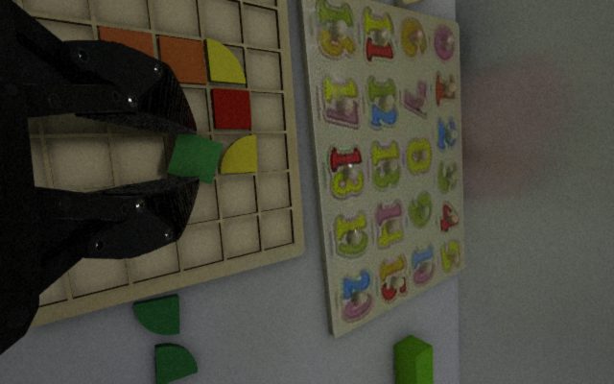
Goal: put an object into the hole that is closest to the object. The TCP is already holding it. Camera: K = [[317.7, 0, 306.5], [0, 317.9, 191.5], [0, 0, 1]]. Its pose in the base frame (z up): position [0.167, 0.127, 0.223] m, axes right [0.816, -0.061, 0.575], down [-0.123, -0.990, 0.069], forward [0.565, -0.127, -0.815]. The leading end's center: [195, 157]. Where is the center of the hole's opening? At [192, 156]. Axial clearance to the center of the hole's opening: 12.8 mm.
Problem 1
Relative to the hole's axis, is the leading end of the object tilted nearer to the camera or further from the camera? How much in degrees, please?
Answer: Further, 9°
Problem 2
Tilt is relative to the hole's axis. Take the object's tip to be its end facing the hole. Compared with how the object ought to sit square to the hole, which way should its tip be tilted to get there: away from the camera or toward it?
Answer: Toward it
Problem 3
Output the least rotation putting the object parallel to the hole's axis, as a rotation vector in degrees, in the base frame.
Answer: [0, 9, 0]
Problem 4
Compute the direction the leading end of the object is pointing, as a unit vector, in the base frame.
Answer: [0.15, 0.00, -0.99]
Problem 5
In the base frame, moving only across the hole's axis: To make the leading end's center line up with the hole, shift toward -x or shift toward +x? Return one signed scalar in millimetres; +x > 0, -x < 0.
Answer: 2.0
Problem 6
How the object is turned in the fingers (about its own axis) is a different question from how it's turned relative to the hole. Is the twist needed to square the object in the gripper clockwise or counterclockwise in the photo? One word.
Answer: counterclockwise
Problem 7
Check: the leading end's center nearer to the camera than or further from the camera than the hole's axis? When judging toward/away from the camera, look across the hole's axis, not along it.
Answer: Nearer
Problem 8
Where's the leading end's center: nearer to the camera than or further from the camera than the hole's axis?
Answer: Nearer
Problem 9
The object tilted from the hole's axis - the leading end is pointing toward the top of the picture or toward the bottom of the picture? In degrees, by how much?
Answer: 0°
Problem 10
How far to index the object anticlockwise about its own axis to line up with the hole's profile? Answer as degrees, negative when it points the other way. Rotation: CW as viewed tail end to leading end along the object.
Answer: 21
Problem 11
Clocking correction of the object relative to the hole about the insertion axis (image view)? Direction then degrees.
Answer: CCW 21 deg
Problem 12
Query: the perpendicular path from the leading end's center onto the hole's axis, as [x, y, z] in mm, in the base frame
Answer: [2.0, 0.7, 0.0]
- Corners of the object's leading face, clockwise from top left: [179, 130], [221, 144], [210, 184], [166, 172]
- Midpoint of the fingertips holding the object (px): [191, 155]
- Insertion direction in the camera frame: [-0.57, -0.07, 0.82]
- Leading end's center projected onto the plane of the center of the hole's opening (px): [189, 158]
